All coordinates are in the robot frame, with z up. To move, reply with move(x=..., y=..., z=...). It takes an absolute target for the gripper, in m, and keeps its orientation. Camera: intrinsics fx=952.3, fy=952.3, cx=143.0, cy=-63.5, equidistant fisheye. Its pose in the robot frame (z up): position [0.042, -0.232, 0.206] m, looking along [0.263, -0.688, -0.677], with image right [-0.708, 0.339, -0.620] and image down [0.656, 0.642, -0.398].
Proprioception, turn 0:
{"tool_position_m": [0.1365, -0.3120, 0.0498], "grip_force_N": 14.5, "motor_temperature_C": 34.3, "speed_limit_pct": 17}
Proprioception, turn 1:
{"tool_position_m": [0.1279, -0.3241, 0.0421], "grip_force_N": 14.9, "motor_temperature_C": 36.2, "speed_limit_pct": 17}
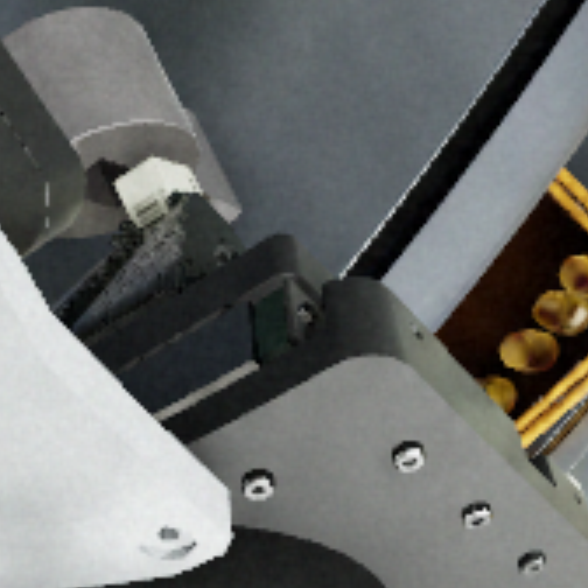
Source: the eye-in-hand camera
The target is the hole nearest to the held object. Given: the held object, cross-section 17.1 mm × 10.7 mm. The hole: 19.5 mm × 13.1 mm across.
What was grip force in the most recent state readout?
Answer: 14.9 N
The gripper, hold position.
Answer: move(x=0.1279, y=-0.3241, z=0.0421)
